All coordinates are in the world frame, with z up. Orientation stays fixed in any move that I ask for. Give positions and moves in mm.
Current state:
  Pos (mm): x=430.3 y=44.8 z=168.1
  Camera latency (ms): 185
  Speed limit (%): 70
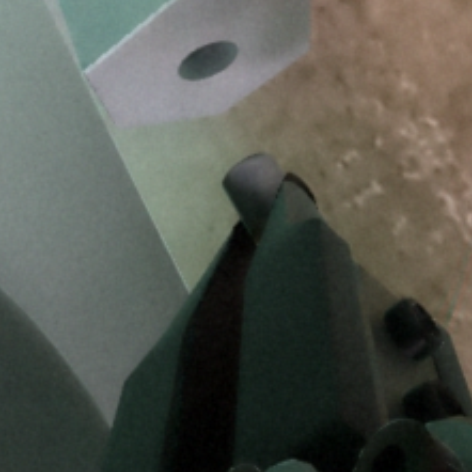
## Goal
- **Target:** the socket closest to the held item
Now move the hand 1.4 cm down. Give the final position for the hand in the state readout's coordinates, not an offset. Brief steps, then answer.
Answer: Now at x=430.3 y=44.8 z=168.1
Move by x=0.0 y=0.0 z=-14.0
x: 430.3 + 0.0 = 430.3
y: 44.8 + 0.0 = 44.8
z: 168.1 - 14.0 = 154.1
Final answer: x=430.3 y=44.8 z=154.1
